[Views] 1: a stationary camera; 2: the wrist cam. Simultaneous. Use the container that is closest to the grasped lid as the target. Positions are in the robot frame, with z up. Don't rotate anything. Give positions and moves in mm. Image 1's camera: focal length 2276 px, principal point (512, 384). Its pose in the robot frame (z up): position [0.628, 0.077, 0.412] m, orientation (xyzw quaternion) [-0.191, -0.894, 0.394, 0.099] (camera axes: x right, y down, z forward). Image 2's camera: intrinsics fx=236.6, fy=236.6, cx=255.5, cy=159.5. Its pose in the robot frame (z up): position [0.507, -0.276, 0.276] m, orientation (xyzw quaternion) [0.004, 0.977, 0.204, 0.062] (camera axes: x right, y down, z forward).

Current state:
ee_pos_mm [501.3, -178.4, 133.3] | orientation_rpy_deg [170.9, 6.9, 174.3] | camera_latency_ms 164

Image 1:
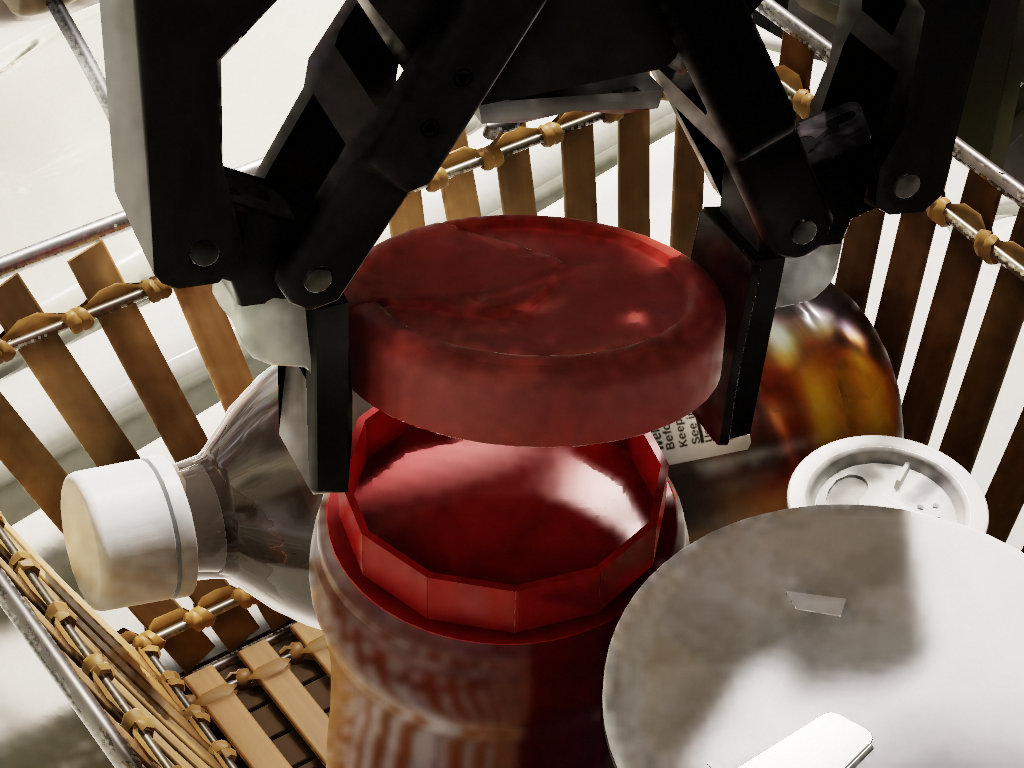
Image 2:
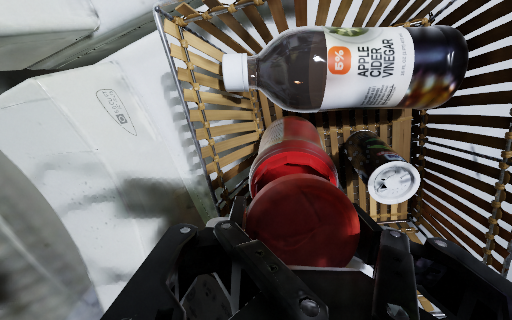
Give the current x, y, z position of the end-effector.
[501.3, -178.4, 133.3]
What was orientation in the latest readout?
[170.9, 6.9, 174.3]
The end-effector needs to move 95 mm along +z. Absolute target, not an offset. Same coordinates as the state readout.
[501.3, -178.4, 228.3]
